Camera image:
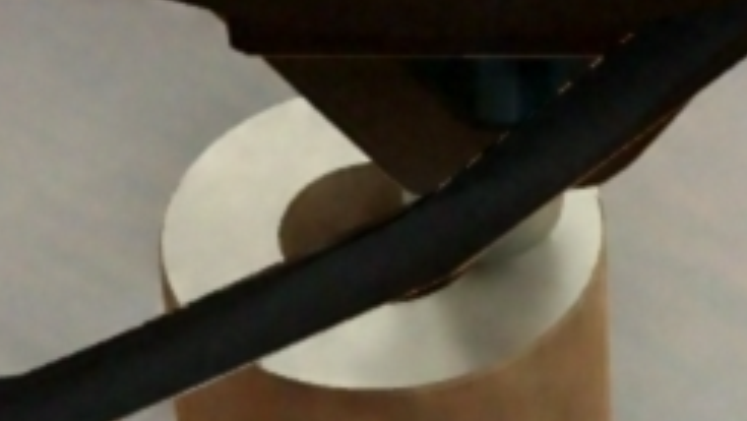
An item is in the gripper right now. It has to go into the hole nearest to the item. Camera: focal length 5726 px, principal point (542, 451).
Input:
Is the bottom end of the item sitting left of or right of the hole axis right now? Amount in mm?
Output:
right, 7.9 mm
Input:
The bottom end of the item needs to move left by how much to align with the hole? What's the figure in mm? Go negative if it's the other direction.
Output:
+7.9
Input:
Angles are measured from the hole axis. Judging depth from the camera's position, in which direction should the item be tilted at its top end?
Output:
Away from the camera's position
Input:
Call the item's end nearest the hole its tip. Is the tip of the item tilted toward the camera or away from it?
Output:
away
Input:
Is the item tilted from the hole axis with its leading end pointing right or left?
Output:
left
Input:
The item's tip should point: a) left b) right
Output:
b
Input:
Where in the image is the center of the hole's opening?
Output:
(381, 231)
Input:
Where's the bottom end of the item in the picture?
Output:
(482, 196)
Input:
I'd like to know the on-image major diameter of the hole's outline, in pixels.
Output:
208 px
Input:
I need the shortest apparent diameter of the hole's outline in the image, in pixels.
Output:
144 px
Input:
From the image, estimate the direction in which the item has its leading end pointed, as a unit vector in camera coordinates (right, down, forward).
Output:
[-0.09, 0.51, 0.86]
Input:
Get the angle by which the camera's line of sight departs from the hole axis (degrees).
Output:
46 degrees
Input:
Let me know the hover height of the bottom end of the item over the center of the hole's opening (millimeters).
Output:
3.3 mm
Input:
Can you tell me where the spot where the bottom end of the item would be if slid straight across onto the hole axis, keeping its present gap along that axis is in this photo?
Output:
(379, 200)
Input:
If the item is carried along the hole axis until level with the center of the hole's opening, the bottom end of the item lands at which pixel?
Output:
(484, 227)
